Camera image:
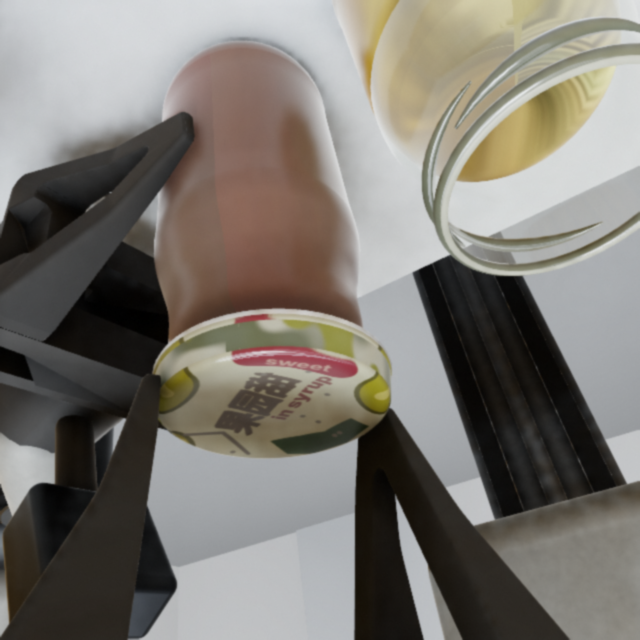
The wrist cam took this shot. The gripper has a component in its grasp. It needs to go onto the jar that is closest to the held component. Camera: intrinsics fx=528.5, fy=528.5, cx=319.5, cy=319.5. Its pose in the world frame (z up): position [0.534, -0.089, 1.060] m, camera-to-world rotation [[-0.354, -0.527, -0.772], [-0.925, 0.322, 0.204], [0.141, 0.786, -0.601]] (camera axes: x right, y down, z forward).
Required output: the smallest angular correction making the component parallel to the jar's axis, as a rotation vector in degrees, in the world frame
[4, -1, 0]

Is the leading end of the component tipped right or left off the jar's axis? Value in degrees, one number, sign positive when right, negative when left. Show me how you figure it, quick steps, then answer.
Leading end at [274, 379]
10 mm back along its center line: [275, 415]
If it were straight, that would be at [278, 414]
The difference has a component of 2.8 px left
At about 4.19 px/mm, that's 2.8 / 4.19 = 0.7 mm
Its tail end leans asin(0.7 / 10) = 4° that way, so its leading end points right
Answer: 4

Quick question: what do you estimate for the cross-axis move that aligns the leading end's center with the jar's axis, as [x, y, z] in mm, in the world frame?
[-5.0, 2.7, 0.0]

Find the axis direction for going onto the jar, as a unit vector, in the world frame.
[0.00, 0.00, -1.00]

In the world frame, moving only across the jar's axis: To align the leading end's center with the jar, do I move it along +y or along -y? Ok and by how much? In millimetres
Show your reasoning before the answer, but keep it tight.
Move right ≈ -0.7 mm, along [-0.37, -0.93, 0.00]
Move farther from the camera ≈ 5.7 mm, along [-0.93, 0.37, 0.00]
y: -0.7 × -0.93 + 5.7 × 0.37 = 2.8 mm
Answer: 2.8 mm +y

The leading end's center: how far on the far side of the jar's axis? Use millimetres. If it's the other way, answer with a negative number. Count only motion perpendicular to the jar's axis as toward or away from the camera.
-5.7

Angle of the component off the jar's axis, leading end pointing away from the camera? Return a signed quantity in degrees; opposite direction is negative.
-1

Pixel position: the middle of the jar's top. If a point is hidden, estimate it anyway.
[269, 357]

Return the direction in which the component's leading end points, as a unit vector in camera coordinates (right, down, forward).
[-0.07, -0.80, 0.60]

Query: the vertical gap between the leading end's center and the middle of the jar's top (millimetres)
10.3

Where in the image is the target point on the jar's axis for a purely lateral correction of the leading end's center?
[273, 390]

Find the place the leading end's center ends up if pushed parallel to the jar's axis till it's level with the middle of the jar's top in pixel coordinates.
[271, 345]
